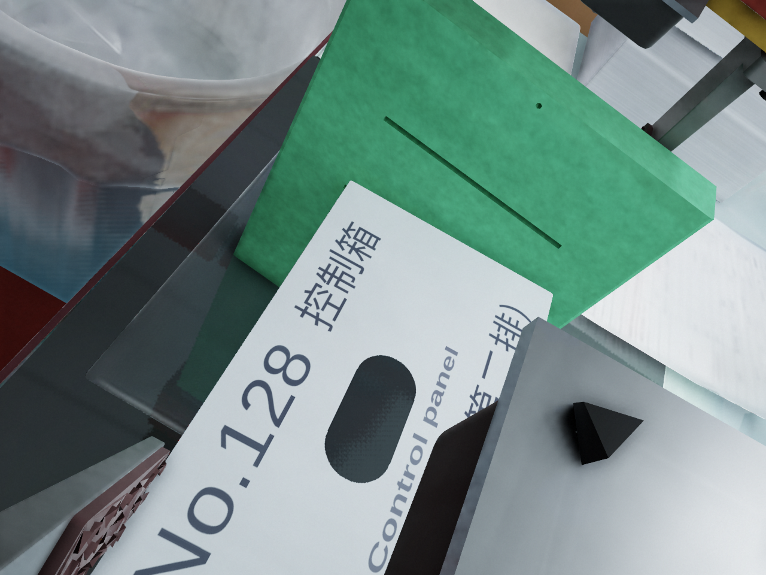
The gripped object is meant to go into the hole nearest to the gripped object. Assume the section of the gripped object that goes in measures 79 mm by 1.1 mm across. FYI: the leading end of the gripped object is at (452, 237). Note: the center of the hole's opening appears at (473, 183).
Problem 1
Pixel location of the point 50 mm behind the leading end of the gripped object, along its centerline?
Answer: (404, 348)
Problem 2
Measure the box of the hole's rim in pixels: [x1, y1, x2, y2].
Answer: [383, 115, 562, 248]
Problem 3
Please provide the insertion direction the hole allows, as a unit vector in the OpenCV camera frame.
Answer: [0.40, -0.64, 0.66]
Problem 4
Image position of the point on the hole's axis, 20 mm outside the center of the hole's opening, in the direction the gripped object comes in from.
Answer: (455, 214)
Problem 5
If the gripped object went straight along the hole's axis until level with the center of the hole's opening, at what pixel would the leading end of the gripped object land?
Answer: (477, 193)
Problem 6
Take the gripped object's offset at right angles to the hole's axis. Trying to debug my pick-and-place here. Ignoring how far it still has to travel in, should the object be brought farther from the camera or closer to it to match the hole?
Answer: Closer
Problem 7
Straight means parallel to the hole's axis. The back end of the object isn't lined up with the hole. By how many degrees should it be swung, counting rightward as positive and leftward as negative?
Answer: -3.9°
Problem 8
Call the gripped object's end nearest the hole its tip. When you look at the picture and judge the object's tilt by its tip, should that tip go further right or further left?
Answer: The tip should go further right.
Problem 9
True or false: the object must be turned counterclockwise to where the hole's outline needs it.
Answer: False
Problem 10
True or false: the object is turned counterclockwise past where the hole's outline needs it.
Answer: True
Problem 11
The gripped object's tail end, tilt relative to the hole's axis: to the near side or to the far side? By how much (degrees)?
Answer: Far side, 1.4 degrees
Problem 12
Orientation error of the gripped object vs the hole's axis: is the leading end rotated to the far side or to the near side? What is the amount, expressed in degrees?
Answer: Near side, 1.4 degrees
